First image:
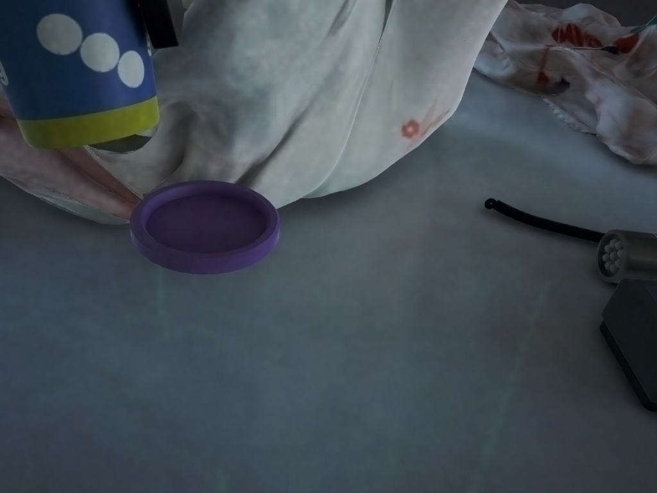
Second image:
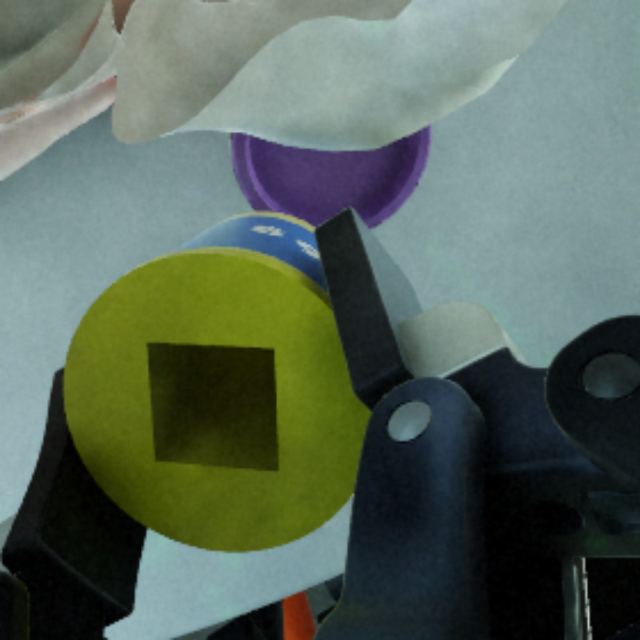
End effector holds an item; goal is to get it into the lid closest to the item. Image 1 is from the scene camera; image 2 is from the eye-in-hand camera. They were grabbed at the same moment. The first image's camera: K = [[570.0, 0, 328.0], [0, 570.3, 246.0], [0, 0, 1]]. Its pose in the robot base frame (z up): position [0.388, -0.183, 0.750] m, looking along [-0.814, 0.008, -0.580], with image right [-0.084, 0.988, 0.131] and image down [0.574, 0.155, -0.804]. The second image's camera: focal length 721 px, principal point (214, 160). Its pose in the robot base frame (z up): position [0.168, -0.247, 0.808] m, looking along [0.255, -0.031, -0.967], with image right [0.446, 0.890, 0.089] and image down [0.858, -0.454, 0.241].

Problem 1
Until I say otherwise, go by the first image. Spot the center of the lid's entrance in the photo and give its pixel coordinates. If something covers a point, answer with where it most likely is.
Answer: (207, 215)
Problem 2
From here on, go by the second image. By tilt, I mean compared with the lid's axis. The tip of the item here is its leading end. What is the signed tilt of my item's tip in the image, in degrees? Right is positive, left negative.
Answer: 17.3°
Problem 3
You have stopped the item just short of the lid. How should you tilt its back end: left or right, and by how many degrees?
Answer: Right, 17.3°
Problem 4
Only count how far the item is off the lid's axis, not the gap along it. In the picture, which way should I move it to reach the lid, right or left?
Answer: right
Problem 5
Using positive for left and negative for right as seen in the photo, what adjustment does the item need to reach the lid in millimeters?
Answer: -21 mm
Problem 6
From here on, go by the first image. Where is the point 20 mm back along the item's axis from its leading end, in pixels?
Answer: (76, 62)
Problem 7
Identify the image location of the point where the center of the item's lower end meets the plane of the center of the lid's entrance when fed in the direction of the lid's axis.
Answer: (106, 221)
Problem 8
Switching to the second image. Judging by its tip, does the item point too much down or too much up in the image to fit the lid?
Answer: down
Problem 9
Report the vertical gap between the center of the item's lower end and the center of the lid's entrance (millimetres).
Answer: 32
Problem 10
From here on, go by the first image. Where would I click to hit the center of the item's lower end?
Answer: (95, 131)
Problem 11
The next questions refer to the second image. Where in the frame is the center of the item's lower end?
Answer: (266, 297)
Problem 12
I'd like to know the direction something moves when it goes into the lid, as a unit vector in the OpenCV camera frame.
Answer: [-0.09, -0.24, 0.97]
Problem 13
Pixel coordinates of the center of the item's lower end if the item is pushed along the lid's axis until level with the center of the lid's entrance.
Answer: (246, 243)
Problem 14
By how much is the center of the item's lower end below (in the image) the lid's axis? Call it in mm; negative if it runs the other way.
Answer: 25
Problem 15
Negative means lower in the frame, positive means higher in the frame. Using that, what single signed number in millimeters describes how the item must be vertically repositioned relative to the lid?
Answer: +25 mm
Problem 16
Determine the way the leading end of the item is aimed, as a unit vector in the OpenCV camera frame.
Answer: [0.21, -0.19, 0.96]
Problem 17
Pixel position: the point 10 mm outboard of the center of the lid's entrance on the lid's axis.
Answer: (343, 153)
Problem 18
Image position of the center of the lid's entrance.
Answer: (333, 144)
